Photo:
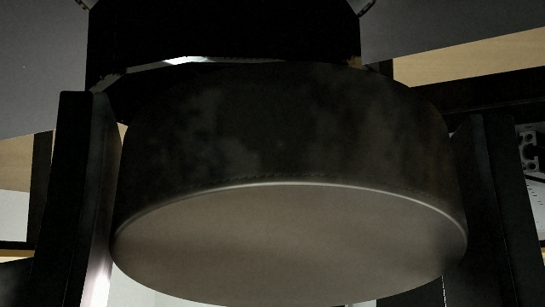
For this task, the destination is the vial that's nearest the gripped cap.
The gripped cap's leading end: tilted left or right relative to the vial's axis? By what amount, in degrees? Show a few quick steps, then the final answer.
Leading end at (285, 161)
10 mm back along its center line: (287, 215)
If it were straight, that would be at (286, 219)
The difference has a component of 0.6 px left
At about 6.07 px/mm, that's 0.6 / 6.07 = 0.1 mm
Its rear end leans asin(0.1 / 10) = 1° that way, so its leading end points right
So: 1 degree right

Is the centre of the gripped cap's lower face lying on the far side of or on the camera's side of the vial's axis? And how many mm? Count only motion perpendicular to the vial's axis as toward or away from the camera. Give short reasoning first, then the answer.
Leading end at (285, 161), vial at (226, 107)
Gap along the axis ≈ 10.4 mm
Pushed straight on, it lands at (284, 102)
Its miss has a component of 4.2 px towards the camera
Scale that way ≈ 1.7 px/mm
Offset = 4.2 / 1.7 = 2.5 mm
So: 2.5 mm to the camera's side

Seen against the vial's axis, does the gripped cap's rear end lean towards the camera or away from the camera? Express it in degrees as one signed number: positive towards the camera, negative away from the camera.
+17
